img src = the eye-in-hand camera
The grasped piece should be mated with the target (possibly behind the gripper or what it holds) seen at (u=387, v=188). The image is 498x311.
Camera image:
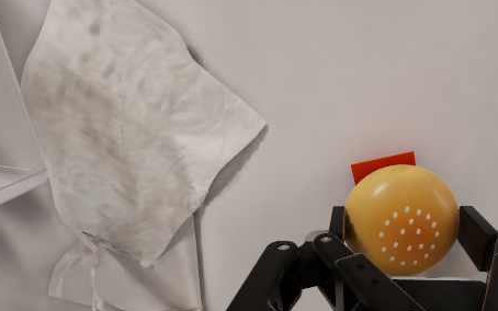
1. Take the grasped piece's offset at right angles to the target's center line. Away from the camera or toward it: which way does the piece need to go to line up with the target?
toward
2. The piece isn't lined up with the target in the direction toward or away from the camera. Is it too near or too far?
Too far
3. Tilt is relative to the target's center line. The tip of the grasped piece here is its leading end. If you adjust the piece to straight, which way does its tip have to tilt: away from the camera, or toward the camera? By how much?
Toward the camera, 7 degrees
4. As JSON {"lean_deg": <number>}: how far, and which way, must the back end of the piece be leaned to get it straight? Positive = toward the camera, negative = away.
{"lean_deg": -7}
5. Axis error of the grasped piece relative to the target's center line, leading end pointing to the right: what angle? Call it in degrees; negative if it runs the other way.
-4
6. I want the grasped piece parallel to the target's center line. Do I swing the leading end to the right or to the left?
right
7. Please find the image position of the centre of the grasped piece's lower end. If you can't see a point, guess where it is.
(399, 222)
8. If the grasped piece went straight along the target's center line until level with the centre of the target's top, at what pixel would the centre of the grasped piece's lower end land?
(397, 217)
